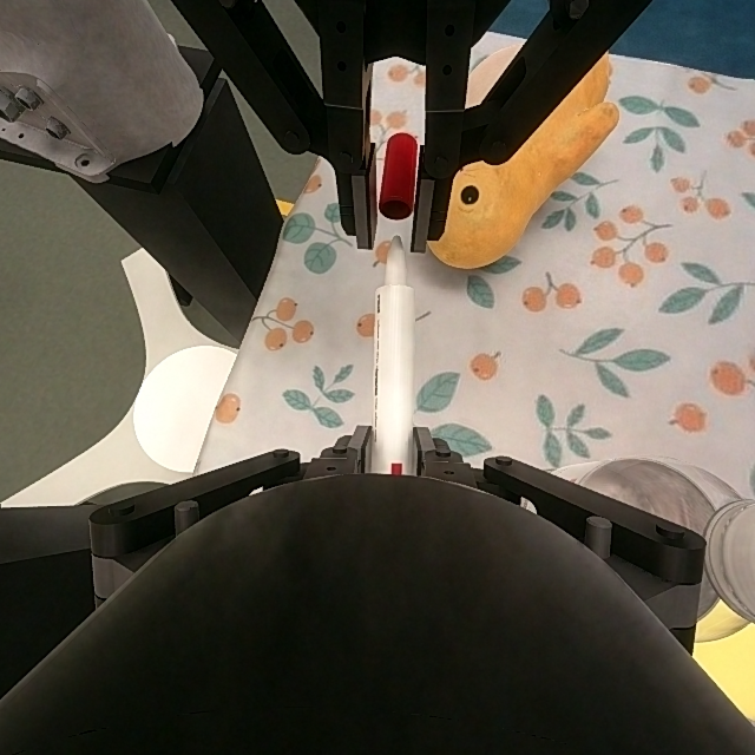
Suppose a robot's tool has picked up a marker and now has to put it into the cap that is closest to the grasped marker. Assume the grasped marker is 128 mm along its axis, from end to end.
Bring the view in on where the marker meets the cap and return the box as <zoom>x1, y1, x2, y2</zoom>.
<zoom>330, 180, 450, 300</zoom>
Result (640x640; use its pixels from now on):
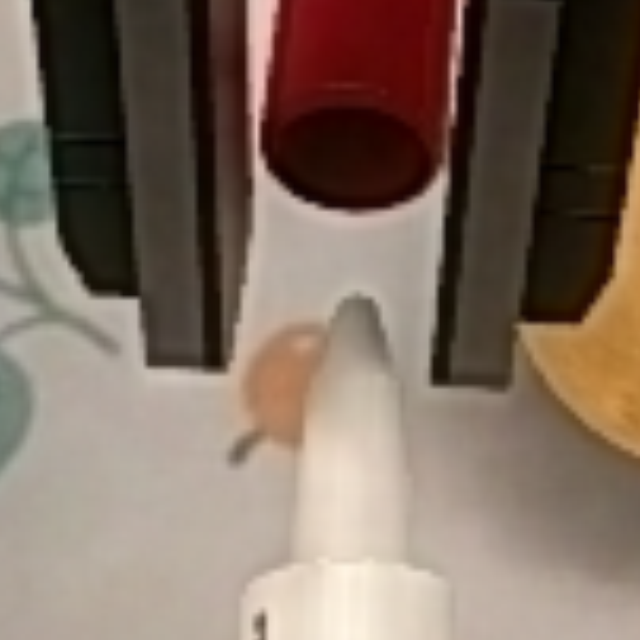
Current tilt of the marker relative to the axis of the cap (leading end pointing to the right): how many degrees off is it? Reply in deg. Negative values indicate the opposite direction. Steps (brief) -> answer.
Leading end at (357, 301)
20 mm back along its center line: (352, 527)
If it were straight, that would be at (336, 512)
The difference has a component of 17.5 px to the right
At about 12.08 px/mm, that's 17.5 / 12.08 = 1.4 mm
Its tail end leans asin(1.4 / 20) = 4° that way, so its leading end points to the left
=> -4
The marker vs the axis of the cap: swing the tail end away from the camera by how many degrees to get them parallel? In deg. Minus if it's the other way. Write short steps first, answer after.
If it were straight, the marker would be seen about 56° from end-on
It's seen about 63° from end-on
Its tail end leans 63 - 56 = 7° further from the camera, so its leading end points nearer to the camera
=> -7
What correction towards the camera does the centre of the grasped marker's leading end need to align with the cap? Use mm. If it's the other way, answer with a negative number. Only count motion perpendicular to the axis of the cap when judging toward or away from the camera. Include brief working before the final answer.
Leading end at (357, 301), cap at (351, 160)
Gap along the axis ≈ 13.9 mm
Pushed straight in, it lands at (370, 161)
Its miss has a component of 0.6 px nearer to the camera
Scale that way ≈ 7.64 px/mm
Offset = 0.6 / 7.64 = 0.1 mm
=> -0.1
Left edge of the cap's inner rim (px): (271, 152)
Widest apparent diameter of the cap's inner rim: 158 px
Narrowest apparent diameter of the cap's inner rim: 104 px
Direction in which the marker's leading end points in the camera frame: [0.03, -0.99, 0.14]
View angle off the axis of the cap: 52°
